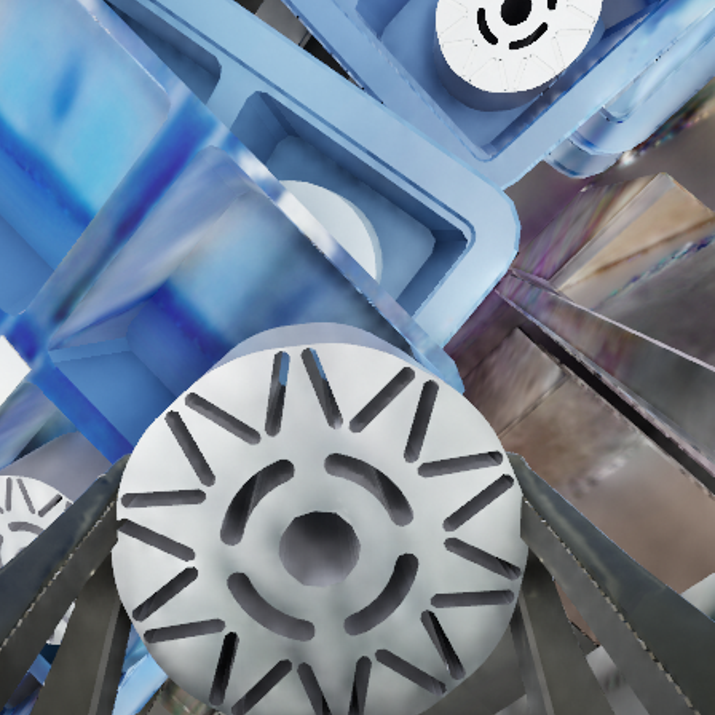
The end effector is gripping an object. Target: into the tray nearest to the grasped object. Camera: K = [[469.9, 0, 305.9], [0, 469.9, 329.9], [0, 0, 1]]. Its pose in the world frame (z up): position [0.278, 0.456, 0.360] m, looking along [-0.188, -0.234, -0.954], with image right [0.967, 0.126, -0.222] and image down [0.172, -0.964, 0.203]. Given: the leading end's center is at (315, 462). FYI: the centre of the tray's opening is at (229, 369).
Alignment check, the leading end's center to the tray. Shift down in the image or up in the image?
up

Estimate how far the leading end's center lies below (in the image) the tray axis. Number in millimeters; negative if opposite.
14.6

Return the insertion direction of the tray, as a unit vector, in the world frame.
[0.00, 0.00, -1.00]

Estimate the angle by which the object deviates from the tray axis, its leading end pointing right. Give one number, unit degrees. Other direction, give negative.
-12.6

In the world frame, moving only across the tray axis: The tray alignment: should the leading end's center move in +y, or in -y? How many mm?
+y, 9.9 mm

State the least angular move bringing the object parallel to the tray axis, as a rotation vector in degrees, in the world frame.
[8, -12, 0]

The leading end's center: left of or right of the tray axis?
right

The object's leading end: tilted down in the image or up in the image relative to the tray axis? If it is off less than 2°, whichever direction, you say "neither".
down

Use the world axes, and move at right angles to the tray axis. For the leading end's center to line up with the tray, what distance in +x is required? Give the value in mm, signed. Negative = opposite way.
-37.1

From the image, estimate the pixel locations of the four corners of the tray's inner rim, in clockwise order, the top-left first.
(210, 134), (460, 392), (245, 564), (40, 350)

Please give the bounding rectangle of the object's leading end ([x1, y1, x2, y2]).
[176, 322, 456, 593]

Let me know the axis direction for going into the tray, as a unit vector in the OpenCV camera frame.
[0.22, -0.20, 0.95]

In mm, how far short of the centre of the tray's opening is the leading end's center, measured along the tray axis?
29.4 mm

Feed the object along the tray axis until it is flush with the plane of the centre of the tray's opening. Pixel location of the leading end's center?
(334, 419)

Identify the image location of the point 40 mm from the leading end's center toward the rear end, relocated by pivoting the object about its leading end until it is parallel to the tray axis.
(271, 564)
